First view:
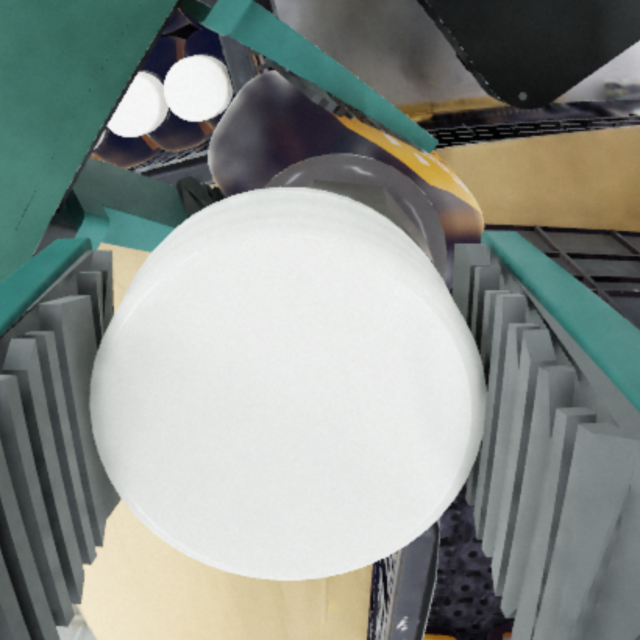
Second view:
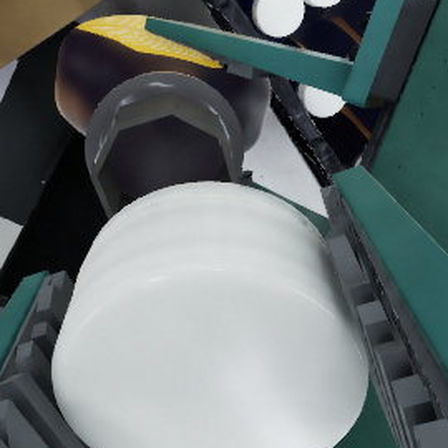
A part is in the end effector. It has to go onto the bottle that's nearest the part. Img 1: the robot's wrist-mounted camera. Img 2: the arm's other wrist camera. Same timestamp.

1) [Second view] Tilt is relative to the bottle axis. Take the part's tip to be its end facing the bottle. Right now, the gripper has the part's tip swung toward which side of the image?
Right
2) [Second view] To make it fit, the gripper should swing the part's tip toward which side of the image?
Left
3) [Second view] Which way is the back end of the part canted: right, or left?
It's canted left.
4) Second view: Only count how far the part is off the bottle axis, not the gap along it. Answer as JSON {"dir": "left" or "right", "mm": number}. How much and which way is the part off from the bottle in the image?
{"dir": "right", "mm": 5.5}
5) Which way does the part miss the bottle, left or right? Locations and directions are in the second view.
right
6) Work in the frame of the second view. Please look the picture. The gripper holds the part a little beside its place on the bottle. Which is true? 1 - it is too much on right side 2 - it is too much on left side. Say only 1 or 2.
1
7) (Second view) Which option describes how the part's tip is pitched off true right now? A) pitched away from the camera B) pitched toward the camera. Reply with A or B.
B
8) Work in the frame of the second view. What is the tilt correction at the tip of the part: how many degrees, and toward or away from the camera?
2.6° away from the camera
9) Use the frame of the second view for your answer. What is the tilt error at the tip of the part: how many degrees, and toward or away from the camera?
2.6° toward the camera
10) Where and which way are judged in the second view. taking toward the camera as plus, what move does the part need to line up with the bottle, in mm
+3.4 mm
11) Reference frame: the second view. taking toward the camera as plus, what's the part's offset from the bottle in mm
-3.4 mm
